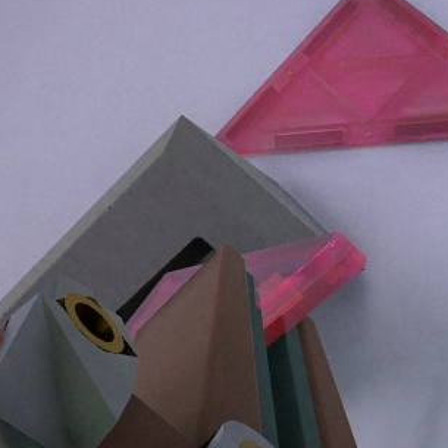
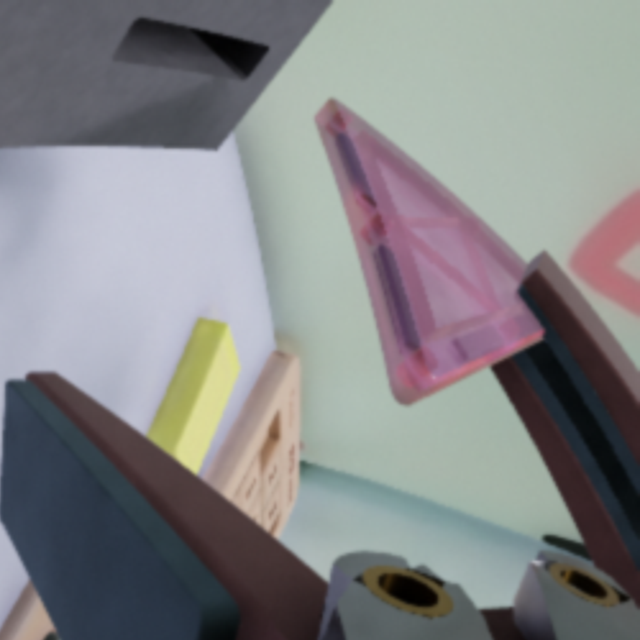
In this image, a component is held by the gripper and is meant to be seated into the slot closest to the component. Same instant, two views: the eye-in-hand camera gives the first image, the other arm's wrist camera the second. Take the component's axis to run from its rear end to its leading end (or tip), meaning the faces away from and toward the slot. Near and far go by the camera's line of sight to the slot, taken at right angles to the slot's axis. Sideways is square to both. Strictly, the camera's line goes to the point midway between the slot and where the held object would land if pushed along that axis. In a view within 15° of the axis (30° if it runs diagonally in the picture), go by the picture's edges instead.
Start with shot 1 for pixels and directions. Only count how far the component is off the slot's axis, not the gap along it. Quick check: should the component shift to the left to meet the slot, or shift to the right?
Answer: It should shift to the left.
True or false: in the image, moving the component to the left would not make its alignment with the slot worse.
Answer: True
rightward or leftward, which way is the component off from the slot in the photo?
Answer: rightward
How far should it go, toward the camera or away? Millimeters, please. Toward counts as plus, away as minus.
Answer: -17 mm
